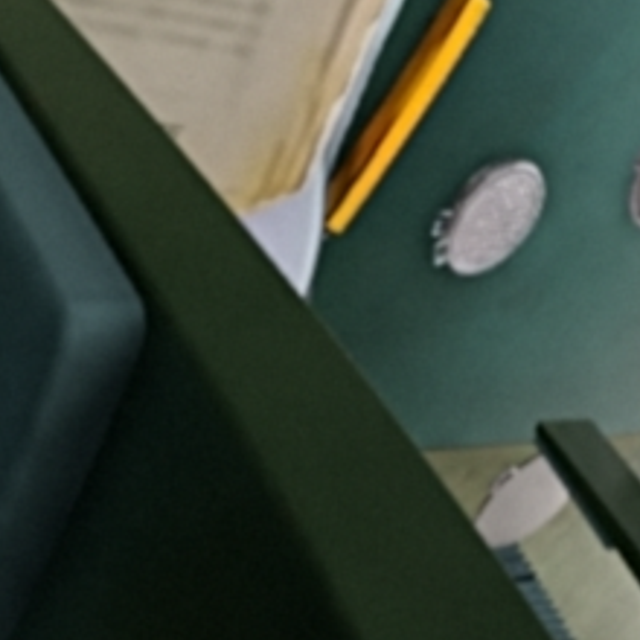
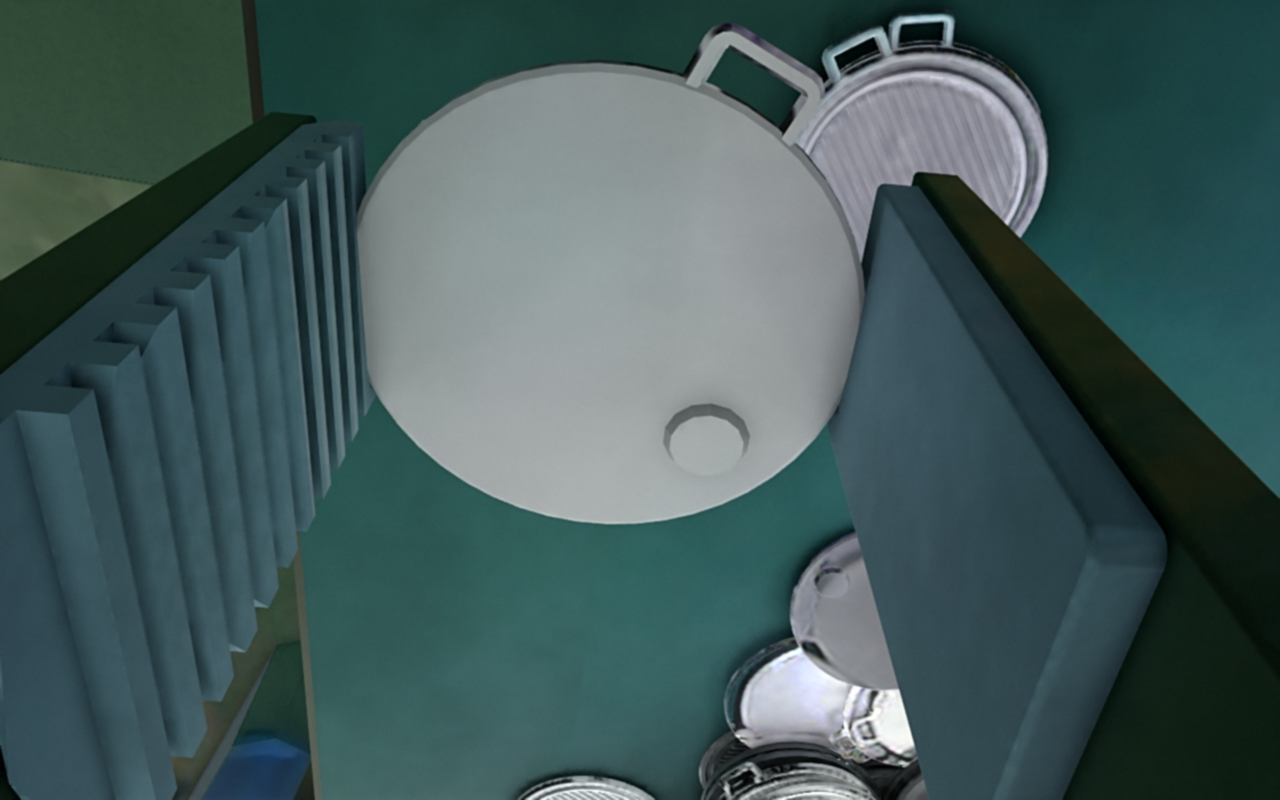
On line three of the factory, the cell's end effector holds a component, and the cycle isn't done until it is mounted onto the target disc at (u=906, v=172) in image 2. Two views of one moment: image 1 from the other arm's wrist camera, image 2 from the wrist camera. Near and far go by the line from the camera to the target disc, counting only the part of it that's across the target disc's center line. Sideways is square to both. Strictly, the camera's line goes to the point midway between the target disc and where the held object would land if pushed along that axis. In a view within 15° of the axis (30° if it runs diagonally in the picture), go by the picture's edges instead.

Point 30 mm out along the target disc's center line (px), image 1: (541, 278)
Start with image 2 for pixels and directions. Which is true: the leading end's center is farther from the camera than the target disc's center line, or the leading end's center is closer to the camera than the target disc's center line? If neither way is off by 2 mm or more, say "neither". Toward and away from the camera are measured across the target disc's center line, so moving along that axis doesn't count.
Closer
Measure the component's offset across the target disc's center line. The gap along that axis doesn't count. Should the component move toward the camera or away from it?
away
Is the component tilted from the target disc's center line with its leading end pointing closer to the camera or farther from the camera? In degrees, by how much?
Farther, 0.5 degrees
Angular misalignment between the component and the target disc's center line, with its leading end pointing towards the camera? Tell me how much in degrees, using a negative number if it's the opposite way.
-0.5
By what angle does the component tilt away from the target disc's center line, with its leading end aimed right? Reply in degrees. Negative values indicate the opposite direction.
0.6
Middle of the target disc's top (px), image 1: (490, 224)
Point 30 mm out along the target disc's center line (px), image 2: (948, 256)
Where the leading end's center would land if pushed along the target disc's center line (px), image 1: (404, 330)
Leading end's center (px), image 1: (525, 493)
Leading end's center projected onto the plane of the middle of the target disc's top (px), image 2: (647, 43)
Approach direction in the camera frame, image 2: [0.04, -0.56, 0.83]
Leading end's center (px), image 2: (617, 297)
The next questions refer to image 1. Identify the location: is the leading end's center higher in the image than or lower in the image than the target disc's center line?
Lower
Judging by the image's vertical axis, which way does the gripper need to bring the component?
Up
